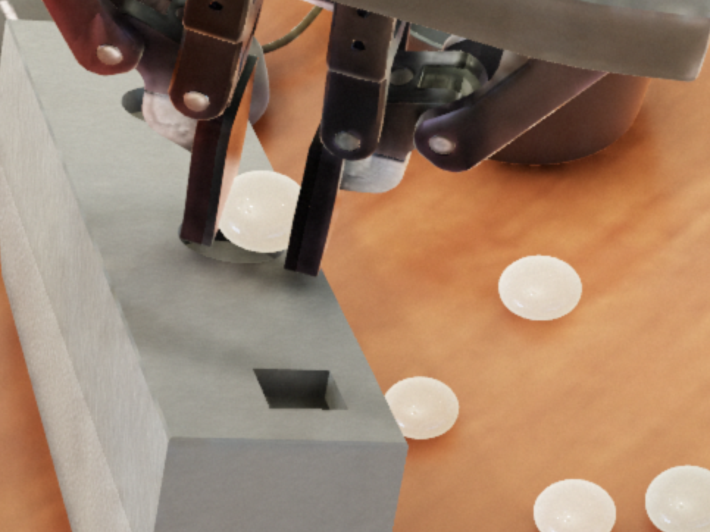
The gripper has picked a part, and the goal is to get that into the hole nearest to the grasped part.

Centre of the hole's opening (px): (231, 238)
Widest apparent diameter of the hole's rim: 109 px
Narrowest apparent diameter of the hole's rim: 46 px
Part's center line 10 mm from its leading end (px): (266, 191)
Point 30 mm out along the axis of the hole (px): (253, 107)
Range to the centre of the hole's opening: 81.9 cm
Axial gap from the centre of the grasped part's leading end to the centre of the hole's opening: 5.3 mm
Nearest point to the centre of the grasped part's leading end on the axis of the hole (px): (235, 215)
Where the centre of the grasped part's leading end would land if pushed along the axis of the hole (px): (256, 248)

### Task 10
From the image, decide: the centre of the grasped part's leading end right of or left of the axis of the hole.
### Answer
Right

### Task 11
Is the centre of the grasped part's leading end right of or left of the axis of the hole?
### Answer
Right

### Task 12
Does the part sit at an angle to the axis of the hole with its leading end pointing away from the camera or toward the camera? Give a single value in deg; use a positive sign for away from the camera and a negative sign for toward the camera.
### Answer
21

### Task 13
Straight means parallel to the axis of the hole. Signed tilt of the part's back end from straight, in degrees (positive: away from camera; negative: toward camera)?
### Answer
-21°

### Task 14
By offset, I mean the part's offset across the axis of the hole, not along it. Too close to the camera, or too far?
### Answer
Too close.

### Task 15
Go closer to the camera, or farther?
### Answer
Farther.
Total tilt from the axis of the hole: 21°
